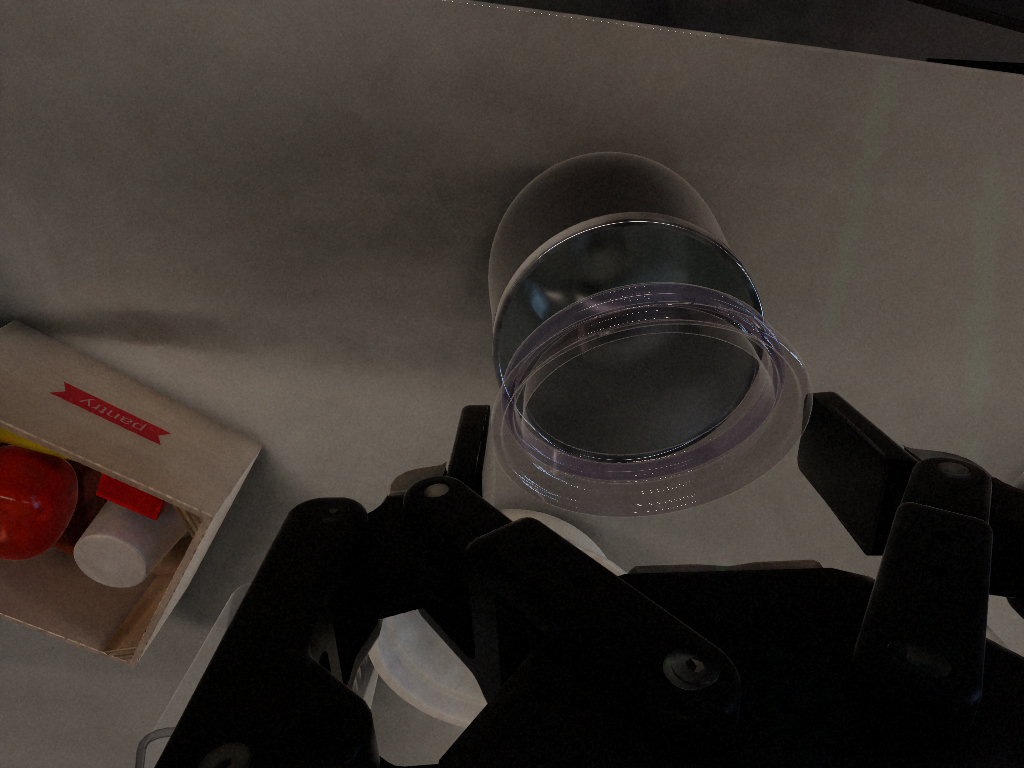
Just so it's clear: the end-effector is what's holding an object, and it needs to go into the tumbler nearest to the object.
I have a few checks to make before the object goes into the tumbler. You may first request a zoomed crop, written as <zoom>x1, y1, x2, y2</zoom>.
<zoom>390, 70, 900, 580</zoom>
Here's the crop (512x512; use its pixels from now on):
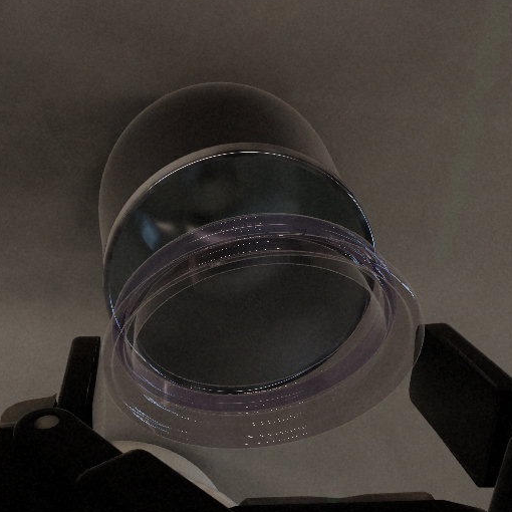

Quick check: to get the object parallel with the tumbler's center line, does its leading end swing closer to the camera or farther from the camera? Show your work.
If it were straight, the object would be seen about 30° from end-on
It's seen about 49° from end-on
Its rear end leans 49 - 30 = 19° farther from the camera, so its leading end points closer to the camera
=> farther

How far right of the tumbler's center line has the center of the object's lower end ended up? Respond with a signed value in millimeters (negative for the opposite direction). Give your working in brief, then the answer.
Leading end at (248, 315), tumbler at (237, 285)
Gap along the axis ≈ 18.2 mm
Pushed straight in, it lands at (239, 285)
Its miss has a component of 1.3 px right
Scale that way ≈ 3.51 px/mm
Offset = 1.3 / 3.51 = 0.4 mm
=> 0.4

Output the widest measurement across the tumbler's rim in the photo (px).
261 px

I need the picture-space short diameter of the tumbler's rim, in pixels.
227 px

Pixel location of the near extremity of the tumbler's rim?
(202, 164)

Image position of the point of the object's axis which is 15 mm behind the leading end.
(257, 360)

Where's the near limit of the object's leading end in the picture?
(216, 219)

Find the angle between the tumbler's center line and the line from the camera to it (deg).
27°

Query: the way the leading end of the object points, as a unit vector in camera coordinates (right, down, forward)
[-0.02, -0.73, 0.68]

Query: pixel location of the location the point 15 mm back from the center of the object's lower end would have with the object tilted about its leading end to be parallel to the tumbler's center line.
(257, 345)

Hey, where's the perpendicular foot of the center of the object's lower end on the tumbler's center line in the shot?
(246, 315)
